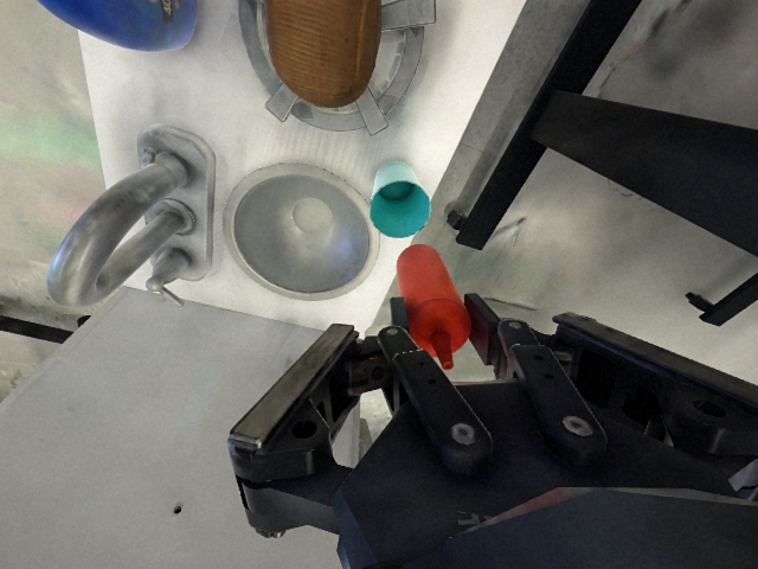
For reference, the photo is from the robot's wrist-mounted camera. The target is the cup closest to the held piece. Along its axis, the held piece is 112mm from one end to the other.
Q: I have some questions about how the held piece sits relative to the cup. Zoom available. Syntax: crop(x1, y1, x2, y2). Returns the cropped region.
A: crop(330, 170, 690, 530)
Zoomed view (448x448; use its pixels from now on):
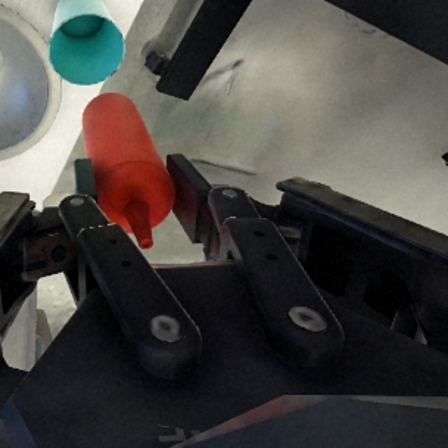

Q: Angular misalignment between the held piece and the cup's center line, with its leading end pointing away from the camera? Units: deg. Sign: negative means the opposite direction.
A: 11

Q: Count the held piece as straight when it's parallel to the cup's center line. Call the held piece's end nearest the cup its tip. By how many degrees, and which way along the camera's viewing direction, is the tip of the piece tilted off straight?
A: 11° away from the camera

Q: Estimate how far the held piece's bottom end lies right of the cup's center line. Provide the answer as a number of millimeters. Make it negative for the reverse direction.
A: 6.3

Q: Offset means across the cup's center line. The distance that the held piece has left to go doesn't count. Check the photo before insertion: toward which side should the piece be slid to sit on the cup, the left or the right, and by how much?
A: The left, 6.3 mm

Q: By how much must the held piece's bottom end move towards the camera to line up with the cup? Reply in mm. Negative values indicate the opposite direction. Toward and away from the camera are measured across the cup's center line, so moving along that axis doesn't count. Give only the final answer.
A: 30.0

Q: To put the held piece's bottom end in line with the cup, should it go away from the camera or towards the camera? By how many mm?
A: towards, 30.0 mm
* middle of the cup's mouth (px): [86, 51]
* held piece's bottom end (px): [109, 118]
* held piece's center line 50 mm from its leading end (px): [121, 158]
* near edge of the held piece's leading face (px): [104, 92]
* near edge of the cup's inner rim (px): [79, 15]
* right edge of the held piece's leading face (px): [137, 112]
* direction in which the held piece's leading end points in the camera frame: [0.00, -0.45, 0.89]
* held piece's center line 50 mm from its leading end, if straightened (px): [121, 173]
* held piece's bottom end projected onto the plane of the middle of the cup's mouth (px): [103, 90]
